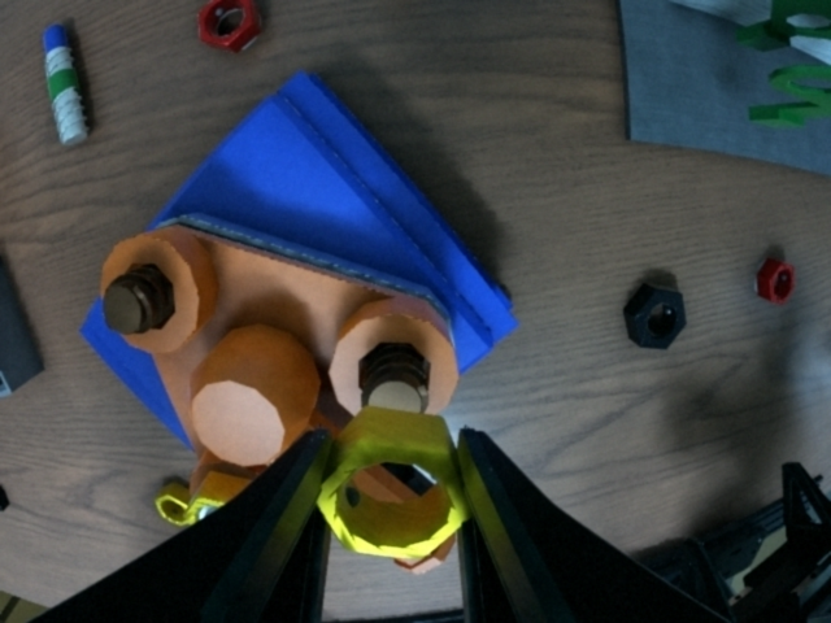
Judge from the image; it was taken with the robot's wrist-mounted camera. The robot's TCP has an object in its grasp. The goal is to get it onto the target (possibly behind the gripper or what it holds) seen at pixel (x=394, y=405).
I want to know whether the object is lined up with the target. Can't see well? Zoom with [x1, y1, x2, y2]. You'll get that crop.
[250, 310, 490, 550]
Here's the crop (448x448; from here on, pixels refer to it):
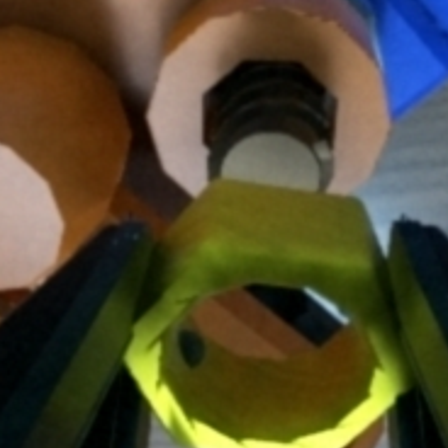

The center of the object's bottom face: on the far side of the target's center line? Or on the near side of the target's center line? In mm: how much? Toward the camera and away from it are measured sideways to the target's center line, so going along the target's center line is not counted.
0.1 mm to the far side

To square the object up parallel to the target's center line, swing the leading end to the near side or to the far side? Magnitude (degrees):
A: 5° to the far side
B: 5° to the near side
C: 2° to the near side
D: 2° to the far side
B

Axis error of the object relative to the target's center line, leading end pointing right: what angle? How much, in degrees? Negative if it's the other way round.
+1

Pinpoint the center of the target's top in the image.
(270, 177)

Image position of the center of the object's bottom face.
(269, 289)

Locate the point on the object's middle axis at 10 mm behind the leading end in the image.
(268, 336)

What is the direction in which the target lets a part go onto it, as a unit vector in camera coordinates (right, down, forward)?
[-0.05, -0.30, 0.95]

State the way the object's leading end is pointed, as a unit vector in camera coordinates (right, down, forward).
[-0.03, -0.23, 0.97]

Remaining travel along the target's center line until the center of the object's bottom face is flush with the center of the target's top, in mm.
28.1 mm

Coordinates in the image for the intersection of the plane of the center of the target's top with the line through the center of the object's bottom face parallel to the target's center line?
(269, 177)

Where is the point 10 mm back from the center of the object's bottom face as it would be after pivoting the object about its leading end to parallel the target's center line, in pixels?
(270, 341)

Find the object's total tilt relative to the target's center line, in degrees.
5
